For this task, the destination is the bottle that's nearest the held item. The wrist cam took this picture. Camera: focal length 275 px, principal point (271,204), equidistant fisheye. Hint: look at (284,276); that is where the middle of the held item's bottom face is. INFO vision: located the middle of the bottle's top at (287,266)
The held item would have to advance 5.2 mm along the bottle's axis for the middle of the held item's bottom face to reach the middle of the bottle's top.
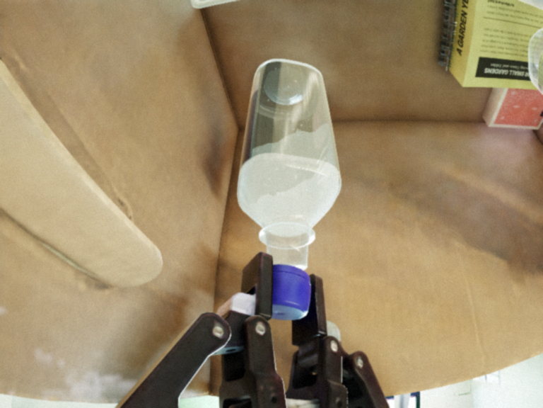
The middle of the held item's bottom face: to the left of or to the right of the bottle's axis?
Left
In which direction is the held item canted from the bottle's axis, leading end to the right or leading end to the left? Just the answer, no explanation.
Right
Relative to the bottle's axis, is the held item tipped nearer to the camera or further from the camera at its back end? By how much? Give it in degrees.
8° nearer
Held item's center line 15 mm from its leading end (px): (281,300)
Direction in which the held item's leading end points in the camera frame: [0.14, -0.75, 0.65]
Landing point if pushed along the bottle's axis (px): (284,267)
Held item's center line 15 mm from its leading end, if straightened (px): (284,302)
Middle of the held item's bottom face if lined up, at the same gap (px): (286,275)
